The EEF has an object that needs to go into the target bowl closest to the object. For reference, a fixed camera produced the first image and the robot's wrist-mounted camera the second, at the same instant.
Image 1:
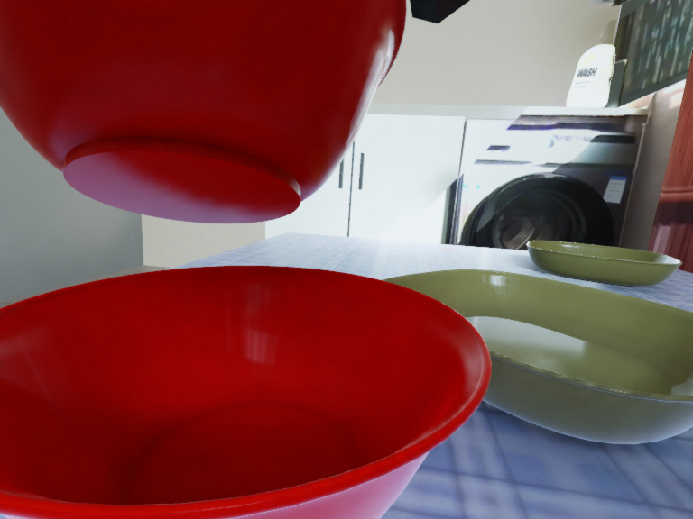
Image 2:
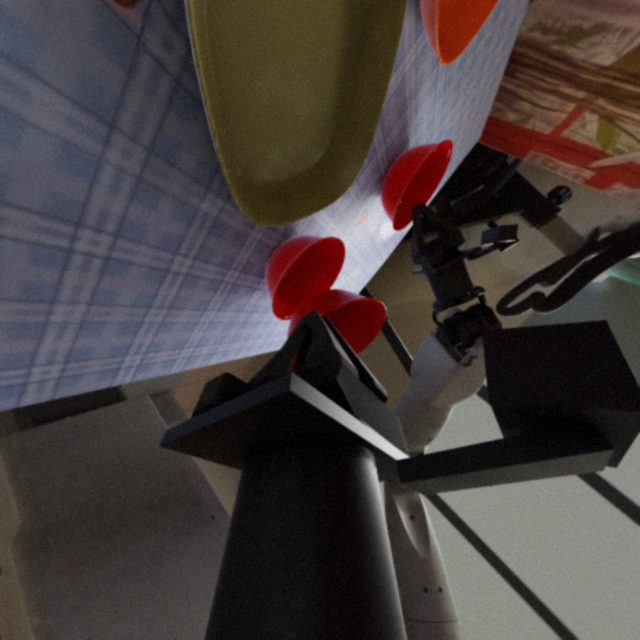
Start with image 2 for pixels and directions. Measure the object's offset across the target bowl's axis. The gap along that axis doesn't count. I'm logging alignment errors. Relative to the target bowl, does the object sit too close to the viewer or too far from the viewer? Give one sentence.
It sits too close to the viewer.
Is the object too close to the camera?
Yes.
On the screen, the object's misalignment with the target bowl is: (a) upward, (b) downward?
(b) downward
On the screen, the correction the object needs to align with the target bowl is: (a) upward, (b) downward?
(a) upward
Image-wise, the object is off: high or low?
Low
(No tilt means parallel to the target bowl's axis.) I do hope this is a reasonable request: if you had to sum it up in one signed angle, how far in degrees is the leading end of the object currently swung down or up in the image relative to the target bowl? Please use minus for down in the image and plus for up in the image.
+10.1°
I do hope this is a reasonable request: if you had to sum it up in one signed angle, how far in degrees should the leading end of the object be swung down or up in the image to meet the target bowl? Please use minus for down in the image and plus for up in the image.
-10.1°
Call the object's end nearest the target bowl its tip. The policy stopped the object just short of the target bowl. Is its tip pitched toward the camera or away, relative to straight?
Its tip is pitched away from the camera.
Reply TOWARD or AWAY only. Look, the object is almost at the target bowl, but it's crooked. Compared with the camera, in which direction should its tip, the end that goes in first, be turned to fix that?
TOWARD
